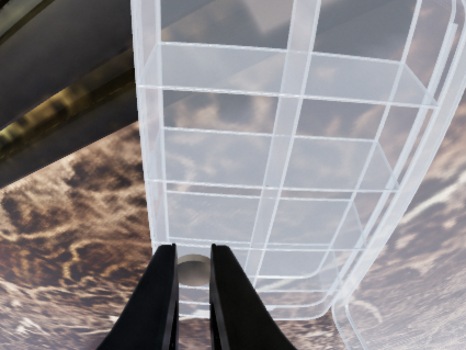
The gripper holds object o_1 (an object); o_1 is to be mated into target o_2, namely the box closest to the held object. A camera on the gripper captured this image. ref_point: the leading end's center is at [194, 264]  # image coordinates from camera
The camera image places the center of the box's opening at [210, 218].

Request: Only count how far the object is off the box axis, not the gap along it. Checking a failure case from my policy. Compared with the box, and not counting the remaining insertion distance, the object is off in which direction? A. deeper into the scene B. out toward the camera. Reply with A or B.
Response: A
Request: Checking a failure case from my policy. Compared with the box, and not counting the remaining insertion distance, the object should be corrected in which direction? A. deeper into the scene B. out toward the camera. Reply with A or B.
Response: B
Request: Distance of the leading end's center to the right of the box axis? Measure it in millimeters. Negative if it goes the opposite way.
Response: -3
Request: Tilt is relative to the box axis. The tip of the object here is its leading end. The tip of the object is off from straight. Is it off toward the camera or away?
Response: away
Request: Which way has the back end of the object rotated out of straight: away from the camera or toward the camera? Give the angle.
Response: Toward the camera, 8°
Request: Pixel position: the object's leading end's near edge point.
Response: [194, 250]
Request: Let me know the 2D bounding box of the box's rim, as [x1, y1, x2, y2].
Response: [148, 180, 278, 248]
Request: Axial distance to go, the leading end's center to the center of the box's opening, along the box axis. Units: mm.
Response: 2 mm
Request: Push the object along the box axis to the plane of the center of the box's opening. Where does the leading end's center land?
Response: [194, 258]
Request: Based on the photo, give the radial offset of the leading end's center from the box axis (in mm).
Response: 19
